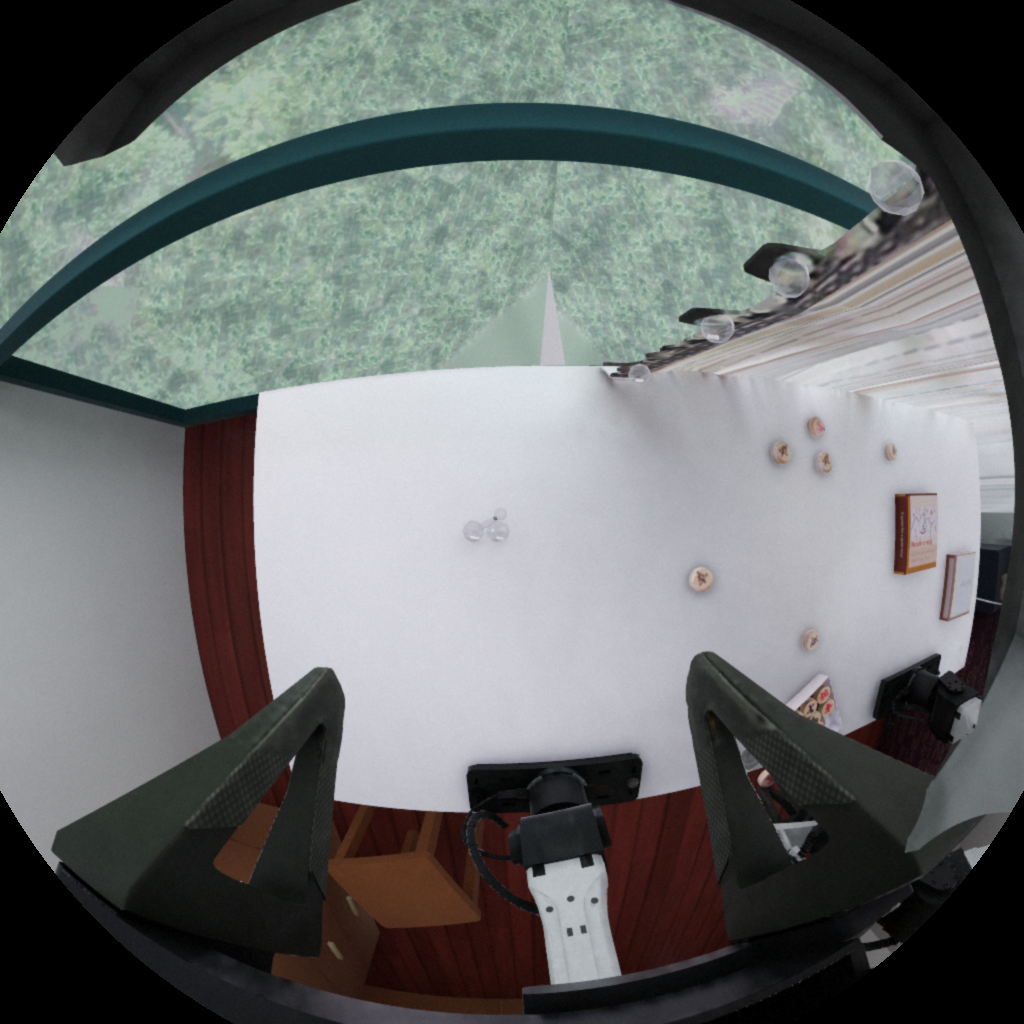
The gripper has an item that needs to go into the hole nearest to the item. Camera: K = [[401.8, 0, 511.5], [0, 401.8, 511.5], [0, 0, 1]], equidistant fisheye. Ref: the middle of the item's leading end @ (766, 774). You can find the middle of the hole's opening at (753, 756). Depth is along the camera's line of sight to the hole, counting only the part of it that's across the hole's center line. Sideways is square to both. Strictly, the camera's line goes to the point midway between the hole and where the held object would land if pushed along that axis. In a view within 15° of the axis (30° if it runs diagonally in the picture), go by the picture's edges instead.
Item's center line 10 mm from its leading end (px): (770, 779)
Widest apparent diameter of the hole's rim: 24 px
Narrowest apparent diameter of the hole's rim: 14 px
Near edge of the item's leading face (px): (762, 770)
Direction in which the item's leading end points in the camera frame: [0.02, -0.11, 0.99]
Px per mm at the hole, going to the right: 0.8
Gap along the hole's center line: 43.0 mm
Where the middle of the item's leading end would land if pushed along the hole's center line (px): (749, 757)
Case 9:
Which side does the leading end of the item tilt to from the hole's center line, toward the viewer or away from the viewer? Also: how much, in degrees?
3° toward
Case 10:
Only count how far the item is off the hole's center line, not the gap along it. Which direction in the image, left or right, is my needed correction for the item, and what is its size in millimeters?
Right, 4.6 mm
